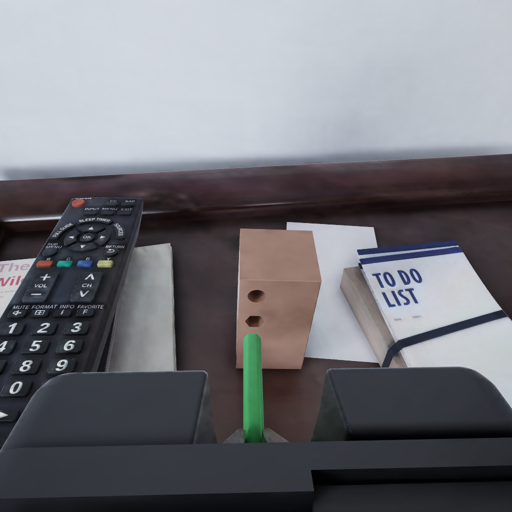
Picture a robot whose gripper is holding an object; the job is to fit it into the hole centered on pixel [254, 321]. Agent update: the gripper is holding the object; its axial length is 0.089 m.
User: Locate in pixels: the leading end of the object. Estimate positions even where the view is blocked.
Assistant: (252, 337)
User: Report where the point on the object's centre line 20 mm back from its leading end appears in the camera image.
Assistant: (252, 378)
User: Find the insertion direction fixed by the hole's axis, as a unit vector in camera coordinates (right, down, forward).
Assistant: [-0.02, -0.67, 0.74]
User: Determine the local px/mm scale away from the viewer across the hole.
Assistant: 1.3
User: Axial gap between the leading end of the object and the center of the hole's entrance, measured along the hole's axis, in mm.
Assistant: 21.1 mm
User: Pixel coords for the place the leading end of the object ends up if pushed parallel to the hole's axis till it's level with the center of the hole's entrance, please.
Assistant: (251, 301)
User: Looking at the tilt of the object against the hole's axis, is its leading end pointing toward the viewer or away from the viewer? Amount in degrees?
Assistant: 1.4 degrees toward
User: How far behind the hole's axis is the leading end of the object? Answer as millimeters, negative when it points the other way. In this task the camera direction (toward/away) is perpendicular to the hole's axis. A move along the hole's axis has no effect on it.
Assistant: -15.0
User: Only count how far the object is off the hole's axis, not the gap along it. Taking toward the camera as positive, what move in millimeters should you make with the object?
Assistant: -15.0 mm
